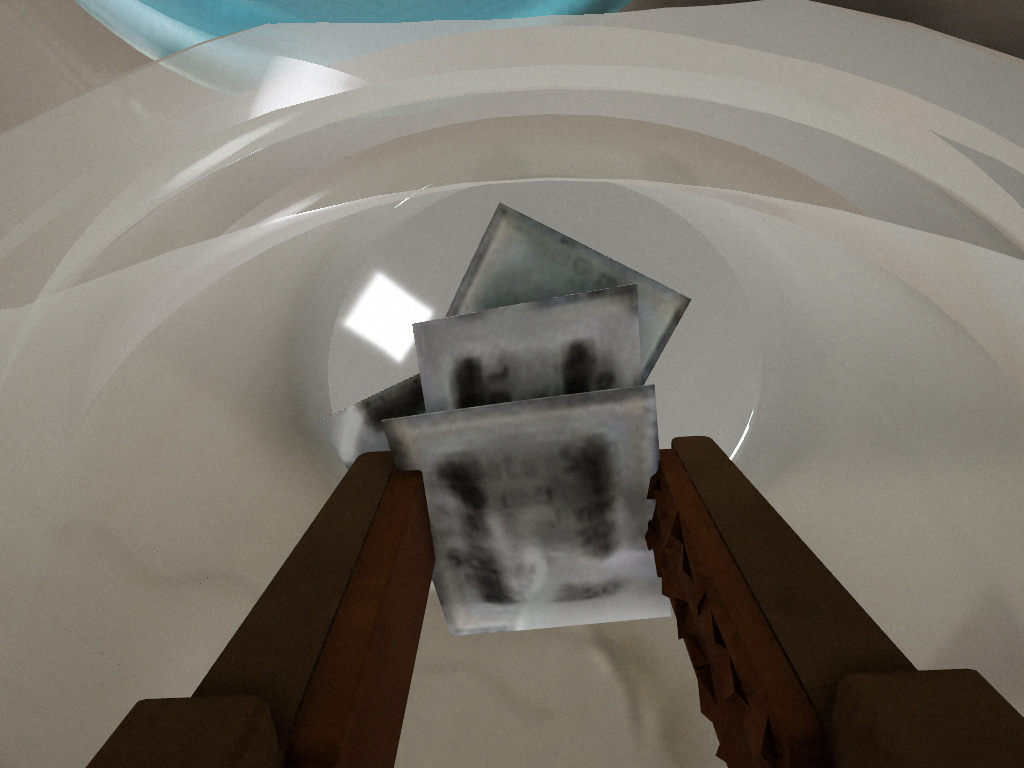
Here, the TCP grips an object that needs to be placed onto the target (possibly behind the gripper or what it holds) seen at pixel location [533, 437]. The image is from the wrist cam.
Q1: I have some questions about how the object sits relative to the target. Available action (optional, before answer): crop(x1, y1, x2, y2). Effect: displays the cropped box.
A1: crop(380, 290, 790, 700)
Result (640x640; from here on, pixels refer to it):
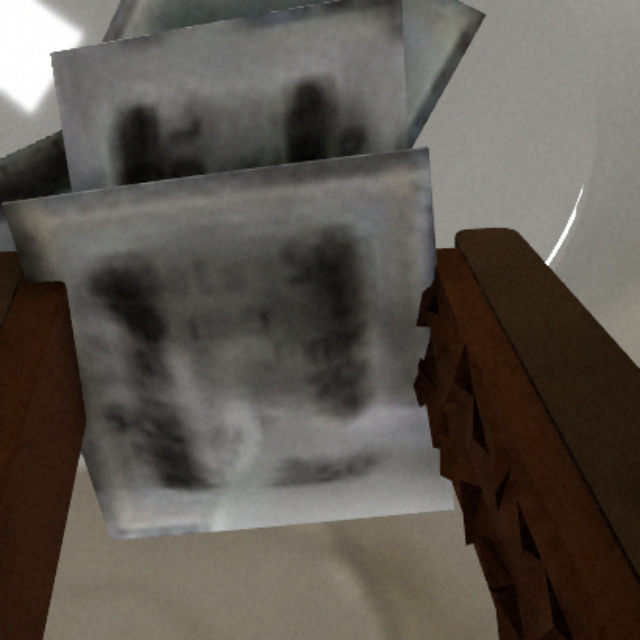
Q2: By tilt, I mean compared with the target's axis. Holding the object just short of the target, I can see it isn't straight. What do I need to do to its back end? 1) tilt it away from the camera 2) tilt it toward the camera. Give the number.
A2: 2
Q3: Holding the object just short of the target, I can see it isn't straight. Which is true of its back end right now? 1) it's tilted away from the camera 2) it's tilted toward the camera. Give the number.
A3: 1
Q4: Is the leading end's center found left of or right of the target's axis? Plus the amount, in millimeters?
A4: right, 0.3 mm
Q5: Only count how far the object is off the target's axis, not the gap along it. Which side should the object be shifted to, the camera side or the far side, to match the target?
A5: The camera side, 6.5 mm.
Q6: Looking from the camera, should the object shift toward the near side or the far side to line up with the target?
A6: Near side
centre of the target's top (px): (239,229)
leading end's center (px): (247,352)
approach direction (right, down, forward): [0.03, -0.32, 0.95]
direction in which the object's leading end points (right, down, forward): [0.01, -0.44, 0.90]
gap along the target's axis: 6.7 mm
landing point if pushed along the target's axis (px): (246,306)
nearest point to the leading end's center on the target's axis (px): (240,268)
